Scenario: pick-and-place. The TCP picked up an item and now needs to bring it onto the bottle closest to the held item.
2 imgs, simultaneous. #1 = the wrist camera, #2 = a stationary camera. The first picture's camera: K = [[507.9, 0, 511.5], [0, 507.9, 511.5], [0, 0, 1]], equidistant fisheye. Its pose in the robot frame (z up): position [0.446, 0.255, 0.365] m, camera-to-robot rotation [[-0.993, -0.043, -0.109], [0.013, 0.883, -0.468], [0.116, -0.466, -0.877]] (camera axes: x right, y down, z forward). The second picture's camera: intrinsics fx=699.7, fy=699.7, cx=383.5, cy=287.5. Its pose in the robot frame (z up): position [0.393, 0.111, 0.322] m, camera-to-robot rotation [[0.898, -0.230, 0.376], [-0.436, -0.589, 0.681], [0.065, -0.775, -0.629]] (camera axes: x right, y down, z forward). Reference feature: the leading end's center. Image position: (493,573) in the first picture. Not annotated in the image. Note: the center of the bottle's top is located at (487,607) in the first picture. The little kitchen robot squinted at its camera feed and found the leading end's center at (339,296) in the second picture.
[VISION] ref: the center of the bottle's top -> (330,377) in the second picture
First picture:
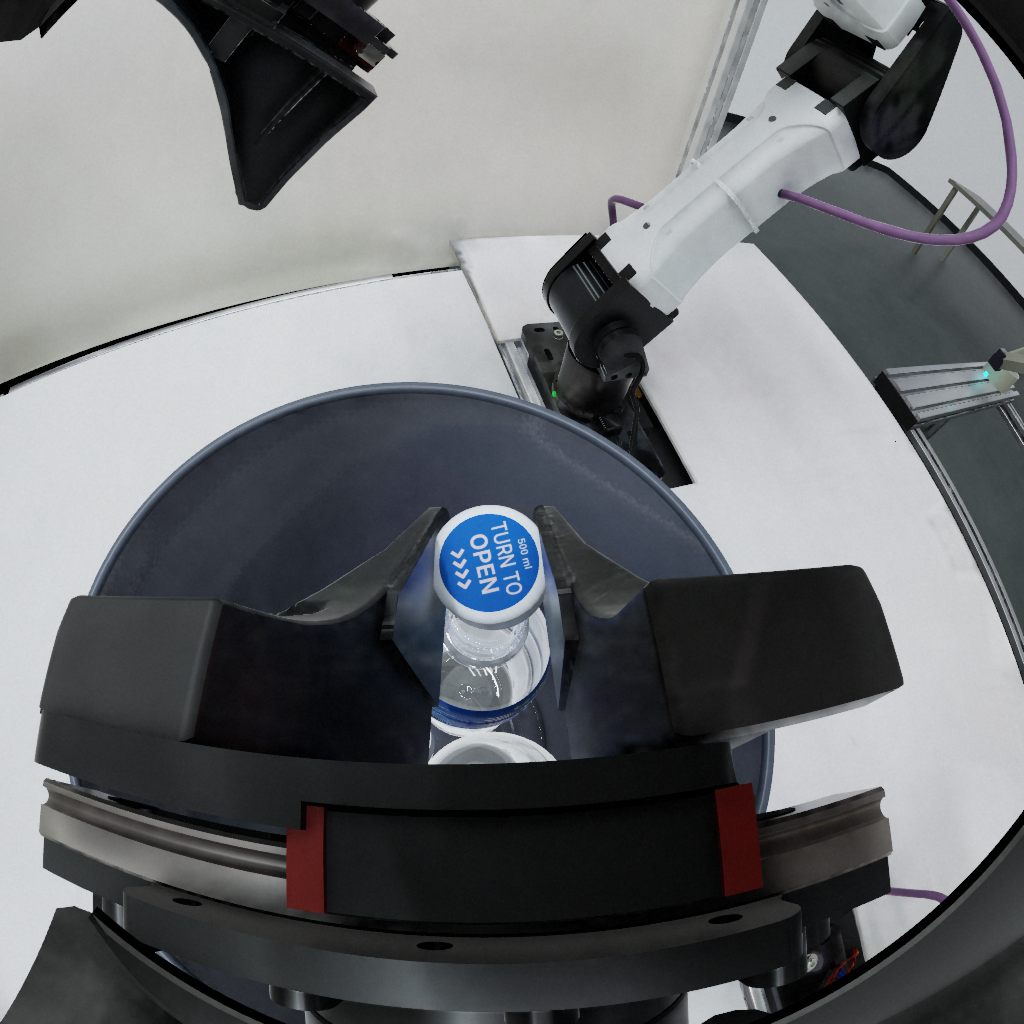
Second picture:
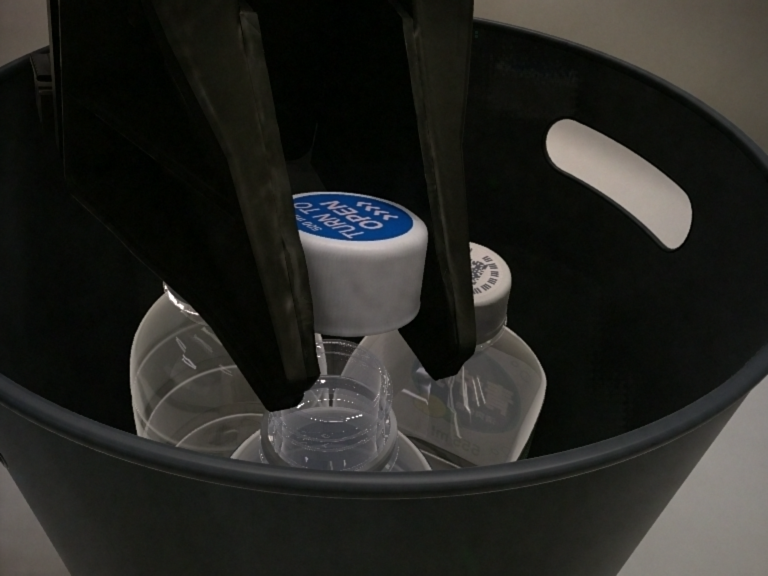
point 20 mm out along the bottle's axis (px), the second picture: (332,306)
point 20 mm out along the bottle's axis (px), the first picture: (493,587)
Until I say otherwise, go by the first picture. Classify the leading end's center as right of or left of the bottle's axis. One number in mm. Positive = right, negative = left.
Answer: -1
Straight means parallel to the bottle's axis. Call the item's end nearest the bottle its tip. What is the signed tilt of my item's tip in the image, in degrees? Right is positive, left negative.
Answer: 6°
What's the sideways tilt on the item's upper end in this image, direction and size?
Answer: Left, 6°
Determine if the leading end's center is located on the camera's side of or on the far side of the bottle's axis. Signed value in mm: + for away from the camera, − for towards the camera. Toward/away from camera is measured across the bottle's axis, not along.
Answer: 2
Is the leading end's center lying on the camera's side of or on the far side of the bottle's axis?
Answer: far side
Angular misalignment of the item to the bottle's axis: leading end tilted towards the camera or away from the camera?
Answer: away
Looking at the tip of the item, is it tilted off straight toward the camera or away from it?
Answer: Away
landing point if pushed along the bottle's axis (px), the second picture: (336,384)
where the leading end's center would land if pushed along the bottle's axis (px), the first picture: (486,600)
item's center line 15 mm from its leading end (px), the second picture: (345,223)
